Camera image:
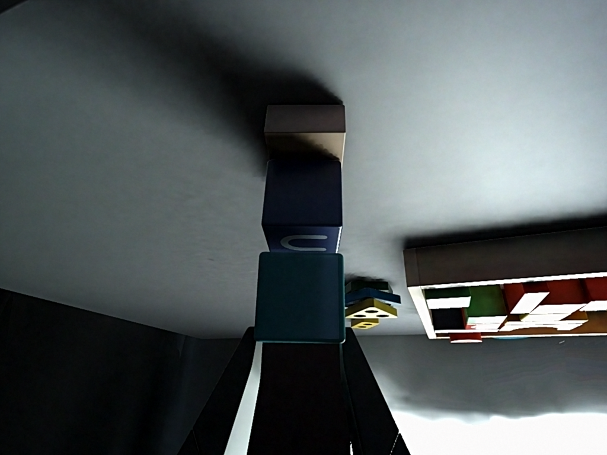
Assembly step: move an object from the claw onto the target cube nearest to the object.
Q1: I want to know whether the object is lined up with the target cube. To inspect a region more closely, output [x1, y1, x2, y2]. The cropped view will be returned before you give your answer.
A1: [210, 180, 390, 360]
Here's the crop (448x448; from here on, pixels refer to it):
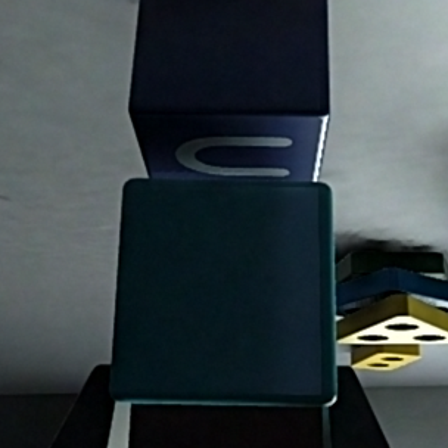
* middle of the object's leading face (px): (226, 200)
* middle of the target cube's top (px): (231, 155)
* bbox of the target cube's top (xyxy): [124, 110, 332, 191]
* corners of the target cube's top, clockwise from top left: (124, 110), (332, 114), (318, 191), (148, 188)
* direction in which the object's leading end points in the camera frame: [0.02, -0.95, 0.32]
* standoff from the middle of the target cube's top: 7.5 mm
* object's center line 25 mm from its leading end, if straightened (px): (220, 368)
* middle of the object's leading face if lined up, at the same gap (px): (229, 200)
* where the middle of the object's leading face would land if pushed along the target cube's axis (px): (228, 156)
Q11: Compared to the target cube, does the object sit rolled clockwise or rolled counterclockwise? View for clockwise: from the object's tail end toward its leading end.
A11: clockwise
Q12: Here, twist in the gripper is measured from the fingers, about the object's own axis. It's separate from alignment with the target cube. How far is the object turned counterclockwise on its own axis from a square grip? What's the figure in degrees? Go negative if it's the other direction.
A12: -3
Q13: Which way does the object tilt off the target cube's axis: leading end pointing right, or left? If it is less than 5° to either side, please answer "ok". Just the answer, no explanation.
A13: ok
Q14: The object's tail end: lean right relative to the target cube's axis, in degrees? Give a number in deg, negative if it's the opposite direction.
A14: 1
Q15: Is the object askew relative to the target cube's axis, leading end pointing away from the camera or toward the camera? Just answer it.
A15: toward
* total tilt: 8°
